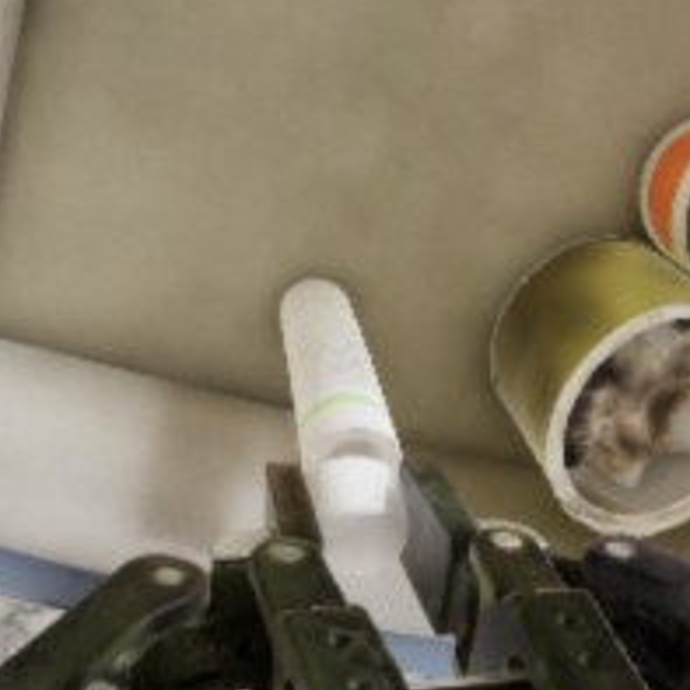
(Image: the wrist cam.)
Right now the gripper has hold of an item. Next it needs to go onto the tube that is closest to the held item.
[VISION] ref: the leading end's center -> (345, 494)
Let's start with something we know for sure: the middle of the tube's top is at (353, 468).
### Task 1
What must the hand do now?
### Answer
Swing the item's back end 3.1° to the right and 12.9° toward the viewer, pivoting on its leading end. Move the item 3 mm to the right and 5 mm away from the viewer. Then slide it straight on.
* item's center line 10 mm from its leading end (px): (351, 530)
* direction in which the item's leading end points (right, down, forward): [-0.01, -0.65, 0.76]
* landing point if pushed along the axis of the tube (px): (337, 456)
